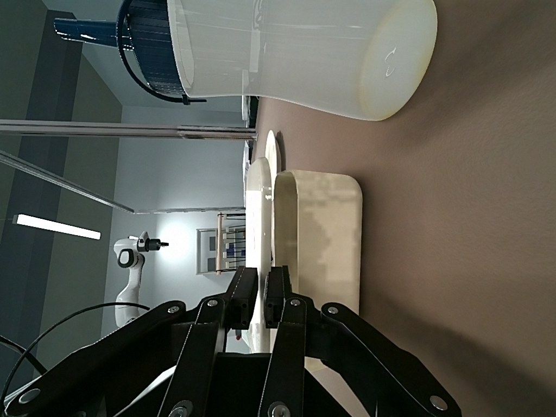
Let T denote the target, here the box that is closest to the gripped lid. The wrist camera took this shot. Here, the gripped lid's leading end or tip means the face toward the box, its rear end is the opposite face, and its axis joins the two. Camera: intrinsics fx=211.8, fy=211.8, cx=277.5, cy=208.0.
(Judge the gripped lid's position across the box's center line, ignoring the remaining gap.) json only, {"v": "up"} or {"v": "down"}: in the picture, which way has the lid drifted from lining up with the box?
{"v": "up"}
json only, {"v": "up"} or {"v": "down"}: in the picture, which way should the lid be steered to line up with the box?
{"v": "down"}
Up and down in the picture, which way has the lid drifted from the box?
Up
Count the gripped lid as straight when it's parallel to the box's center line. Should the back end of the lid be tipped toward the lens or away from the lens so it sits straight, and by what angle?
Away from the lens, 3°
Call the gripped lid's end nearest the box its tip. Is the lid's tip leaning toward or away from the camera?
It's leaning away from the camera.
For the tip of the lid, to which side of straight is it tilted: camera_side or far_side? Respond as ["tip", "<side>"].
["tip", "far_side"]
